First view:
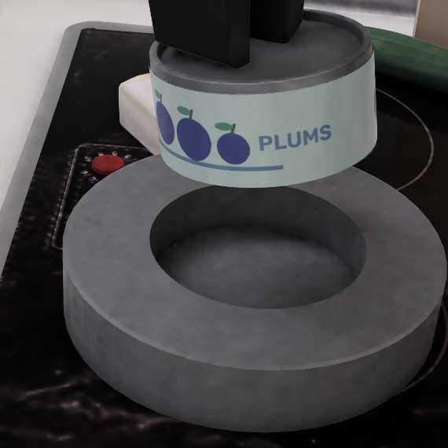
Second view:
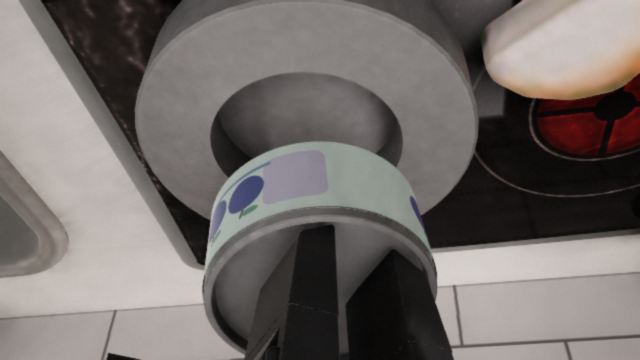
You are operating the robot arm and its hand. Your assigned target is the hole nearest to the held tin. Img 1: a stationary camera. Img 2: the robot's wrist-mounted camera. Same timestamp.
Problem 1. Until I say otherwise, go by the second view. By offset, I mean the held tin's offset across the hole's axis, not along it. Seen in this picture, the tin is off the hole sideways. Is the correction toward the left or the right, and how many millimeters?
Toward the left, 4 mm
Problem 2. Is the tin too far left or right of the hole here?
right
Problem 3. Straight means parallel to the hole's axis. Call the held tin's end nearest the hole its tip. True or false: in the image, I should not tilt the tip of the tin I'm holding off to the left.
True
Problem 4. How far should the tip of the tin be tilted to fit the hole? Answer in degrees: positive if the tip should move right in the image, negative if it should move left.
+4°
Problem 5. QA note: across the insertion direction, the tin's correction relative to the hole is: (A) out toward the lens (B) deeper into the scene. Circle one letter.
B
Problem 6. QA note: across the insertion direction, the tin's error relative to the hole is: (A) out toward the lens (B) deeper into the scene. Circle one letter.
A
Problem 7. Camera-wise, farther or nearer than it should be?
Nearer
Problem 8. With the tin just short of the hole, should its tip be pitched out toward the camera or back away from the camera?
Out toward the camera
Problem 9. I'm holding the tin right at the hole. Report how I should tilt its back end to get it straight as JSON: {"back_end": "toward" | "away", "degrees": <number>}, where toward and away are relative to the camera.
{"back_end": "away", "degrees": 11}
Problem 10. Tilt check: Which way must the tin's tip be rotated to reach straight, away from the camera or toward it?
The tip must be rotated 11° toward the camera.
